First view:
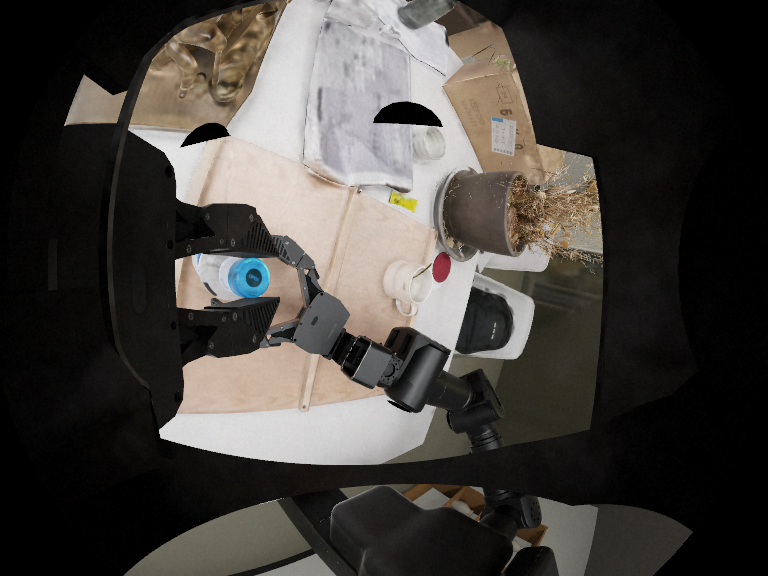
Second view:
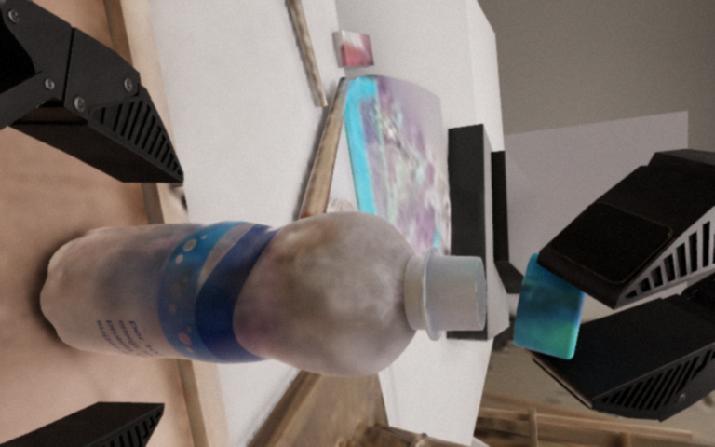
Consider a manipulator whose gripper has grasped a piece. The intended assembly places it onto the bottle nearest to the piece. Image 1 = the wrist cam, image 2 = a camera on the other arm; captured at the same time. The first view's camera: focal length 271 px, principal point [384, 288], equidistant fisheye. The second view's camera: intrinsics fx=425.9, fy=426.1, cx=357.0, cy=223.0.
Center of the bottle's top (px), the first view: [240, 277]
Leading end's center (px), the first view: [244, 277]
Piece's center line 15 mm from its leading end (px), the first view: [252, 277]
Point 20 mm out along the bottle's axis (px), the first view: [246, 281]
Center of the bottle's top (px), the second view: [481, 292]
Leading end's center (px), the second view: [524, 298]
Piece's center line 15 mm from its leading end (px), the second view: [574, 310]
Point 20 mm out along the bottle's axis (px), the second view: [544, 293]
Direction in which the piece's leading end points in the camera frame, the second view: [-0.86, -0.17, 0.48]
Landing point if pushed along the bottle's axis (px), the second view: [481, 298]
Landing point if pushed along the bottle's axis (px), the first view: [240, 275]
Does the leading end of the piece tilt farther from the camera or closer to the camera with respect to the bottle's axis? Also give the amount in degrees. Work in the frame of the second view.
Farther, 3.0 degrees
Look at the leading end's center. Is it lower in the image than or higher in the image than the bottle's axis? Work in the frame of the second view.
Lower
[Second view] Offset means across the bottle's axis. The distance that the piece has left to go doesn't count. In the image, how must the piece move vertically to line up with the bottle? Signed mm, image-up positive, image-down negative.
+2 mm
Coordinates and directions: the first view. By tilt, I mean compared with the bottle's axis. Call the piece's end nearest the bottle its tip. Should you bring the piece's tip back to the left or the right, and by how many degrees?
The right, 11.2°
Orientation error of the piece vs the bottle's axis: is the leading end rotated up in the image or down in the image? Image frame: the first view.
Down
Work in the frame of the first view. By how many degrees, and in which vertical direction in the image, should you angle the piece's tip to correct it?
8.4° up
